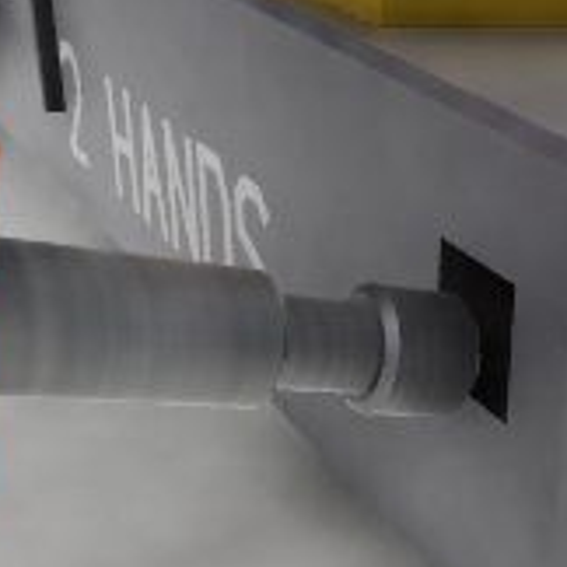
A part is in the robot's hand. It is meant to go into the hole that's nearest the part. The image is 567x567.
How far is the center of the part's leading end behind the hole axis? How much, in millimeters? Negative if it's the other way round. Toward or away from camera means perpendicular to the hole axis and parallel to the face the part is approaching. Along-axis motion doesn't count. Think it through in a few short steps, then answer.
Leading end at x=450, y=355, hole at x=473, y=329
Gap along the axis ≈ 1.4 mm
Pushed straight in, it lands at x=469, y=352
Its miss has a component of 8.2 px away from the viewer
Scale that way ≈ 7.19 px/mm
Offset = 8.2 / 7.19 = 1.1 mm
Final answer: +1.1

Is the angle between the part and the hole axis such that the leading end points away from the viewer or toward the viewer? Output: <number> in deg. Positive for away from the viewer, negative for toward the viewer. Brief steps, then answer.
If it were straight, the part would be seen about 63° from end-on
It's seen about 57° from end-on
Its tail end leans 63 - 57 = 6° toward the viewer, so its leading end points away from the viewer
Final answer: +6

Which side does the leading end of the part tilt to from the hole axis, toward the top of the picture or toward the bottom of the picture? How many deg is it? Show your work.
Leading end at x=450, y=355
20 mm back along its center line: x=139, y=329
If it were straight, that would be at x=136, y=410
The difference has a component of 78.9 px toward the top of the picture
At about 18.52 px/mm, that's 78.9 / 18.52 = 4.3 mm
Its tail end leans asin(4.3 / 20) = 12° that way, so its leading end points toward the bottom of the picture
Final answer: Down, 12 deg
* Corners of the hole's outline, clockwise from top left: x=440, y=236, x=515, y=284, x=507, y=425, x=437, y=369
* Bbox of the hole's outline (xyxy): [437, 236, 515, 425]
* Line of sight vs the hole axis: 62 deg
